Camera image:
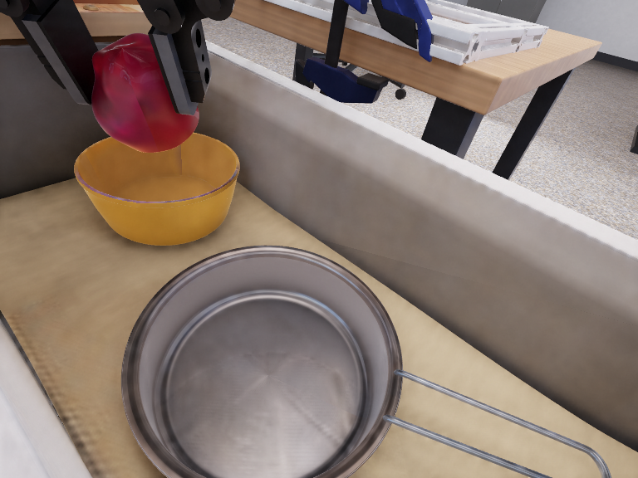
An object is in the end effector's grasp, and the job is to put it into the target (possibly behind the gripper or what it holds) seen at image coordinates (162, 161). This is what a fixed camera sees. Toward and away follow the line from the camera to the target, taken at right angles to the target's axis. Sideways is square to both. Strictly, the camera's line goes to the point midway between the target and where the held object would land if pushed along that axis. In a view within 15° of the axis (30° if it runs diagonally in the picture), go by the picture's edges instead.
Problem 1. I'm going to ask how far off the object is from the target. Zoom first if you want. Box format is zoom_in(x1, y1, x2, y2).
zoom_in(20, 0, 320, 300)
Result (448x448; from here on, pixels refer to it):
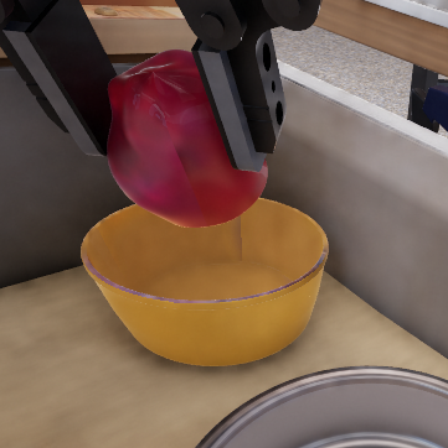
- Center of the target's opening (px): (213, 240)
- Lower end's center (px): (200, 172)
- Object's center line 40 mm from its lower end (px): (162, 78)
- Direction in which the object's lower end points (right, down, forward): [-0.19, 0.29, 0.94]
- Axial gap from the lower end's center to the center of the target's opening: 26 mm
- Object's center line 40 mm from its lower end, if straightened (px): (181, 36)
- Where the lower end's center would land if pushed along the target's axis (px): (210, 241)
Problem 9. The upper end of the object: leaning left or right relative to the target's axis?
Left
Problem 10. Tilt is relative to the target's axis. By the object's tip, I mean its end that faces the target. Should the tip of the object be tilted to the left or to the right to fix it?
The tip should be tilted to the left.
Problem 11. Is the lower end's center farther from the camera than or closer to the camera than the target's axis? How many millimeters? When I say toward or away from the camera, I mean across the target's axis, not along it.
Closer, 1 mm
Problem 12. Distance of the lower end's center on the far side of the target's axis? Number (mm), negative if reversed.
-1
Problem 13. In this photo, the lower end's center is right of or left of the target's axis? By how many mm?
Left, 1 mm
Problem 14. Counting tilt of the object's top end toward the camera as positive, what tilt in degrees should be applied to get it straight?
-31°
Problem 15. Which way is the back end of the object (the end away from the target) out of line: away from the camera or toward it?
Toward it
